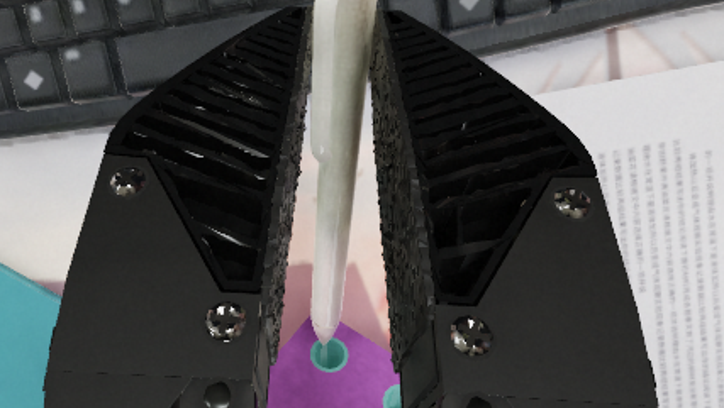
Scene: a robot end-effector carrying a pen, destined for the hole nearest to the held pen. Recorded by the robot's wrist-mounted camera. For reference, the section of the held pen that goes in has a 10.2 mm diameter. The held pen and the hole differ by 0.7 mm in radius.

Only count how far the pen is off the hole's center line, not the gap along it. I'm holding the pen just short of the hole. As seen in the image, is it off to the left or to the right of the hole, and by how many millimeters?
To the left, 2.3 mm
